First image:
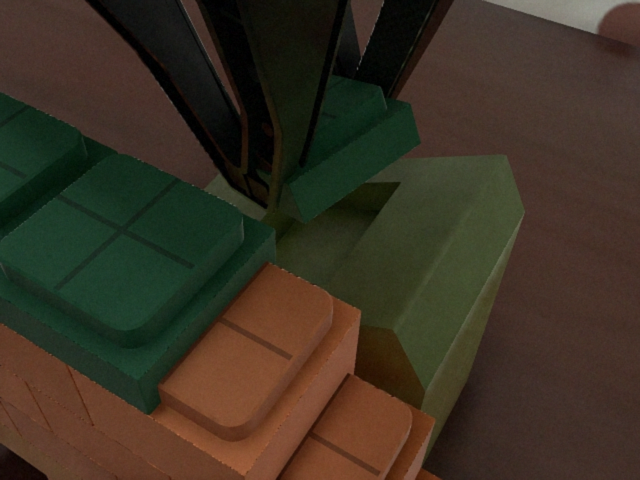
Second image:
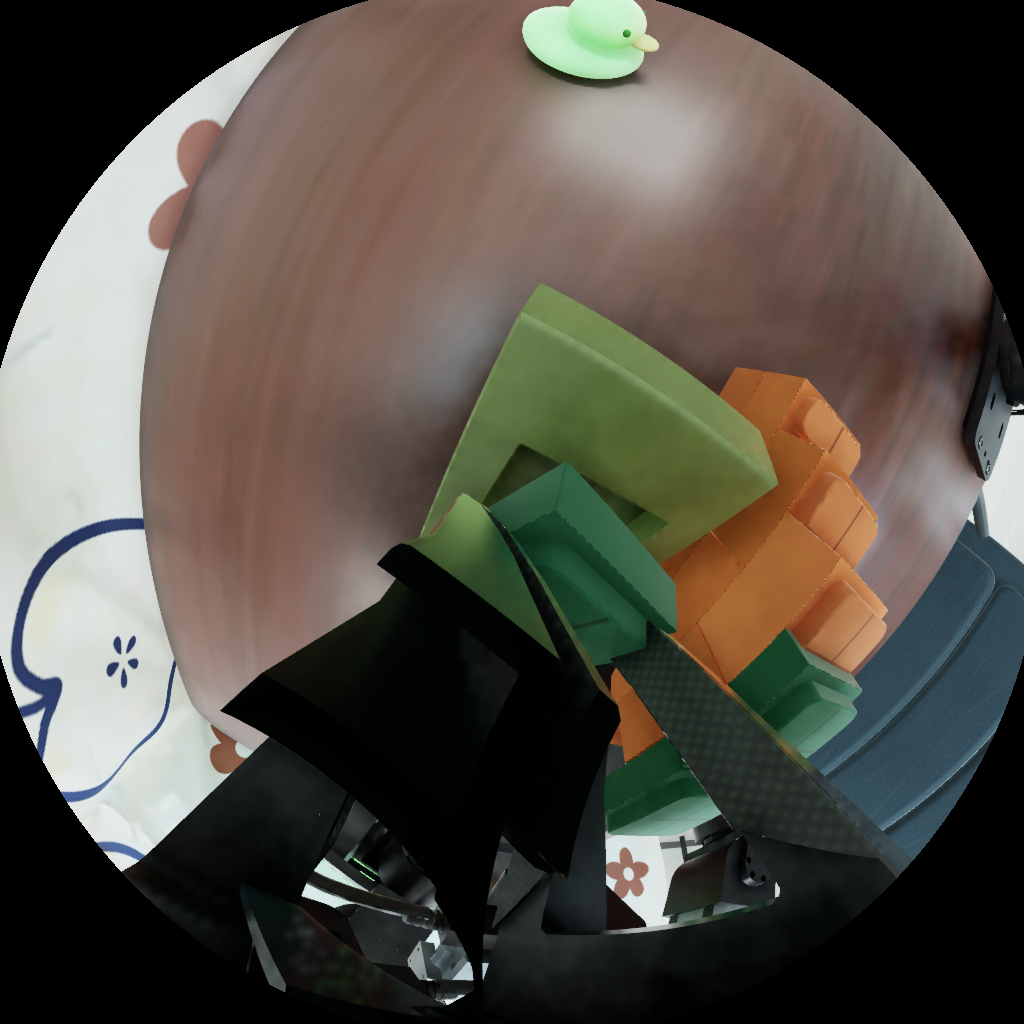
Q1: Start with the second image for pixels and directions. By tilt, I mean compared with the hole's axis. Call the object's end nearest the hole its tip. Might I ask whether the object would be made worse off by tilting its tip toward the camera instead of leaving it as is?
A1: No

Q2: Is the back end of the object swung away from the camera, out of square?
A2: No

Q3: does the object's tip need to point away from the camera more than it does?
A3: no

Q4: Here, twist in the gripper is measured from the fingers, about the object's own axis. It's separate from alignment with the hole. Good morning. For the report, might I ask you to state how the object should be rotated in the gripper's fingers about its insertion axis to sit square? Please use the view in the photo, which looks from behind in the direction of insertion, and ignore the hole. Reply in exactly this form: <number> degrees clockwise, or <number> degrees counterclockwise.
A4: 9 degrees counterclockwise

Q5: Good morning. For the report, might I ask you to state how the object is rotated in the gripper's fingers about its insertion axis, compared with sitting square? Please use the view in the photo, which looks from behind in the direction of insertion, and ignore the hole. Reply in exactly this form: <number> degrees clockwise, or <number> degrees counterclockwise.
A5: 9 degrees clockwise

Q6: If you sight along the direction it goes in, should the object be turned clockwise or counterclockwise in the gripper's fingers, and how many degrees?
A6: Counterclockwise, 9 degrees

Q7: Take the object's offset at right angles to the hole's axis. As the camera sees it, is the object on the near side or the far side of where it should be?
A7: the near side

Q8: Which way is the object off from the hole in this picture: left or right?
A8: right

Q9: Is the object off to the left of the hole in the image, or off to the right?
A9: It's off to the right.

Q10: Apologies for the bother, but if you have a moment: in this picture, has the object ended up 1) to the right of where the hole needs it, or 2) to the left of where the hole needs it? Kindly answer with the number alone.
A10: 1

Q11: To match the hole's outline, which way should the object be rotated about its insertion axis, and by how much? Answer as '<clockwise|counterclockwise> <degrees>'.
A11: counterclockwise 20

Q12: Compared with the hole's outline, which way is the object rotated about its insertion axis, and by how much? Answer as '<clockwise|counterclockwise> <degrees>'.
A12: clockwise 20

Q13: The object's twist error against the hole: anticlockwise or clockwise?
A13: The twist error is clockwise.
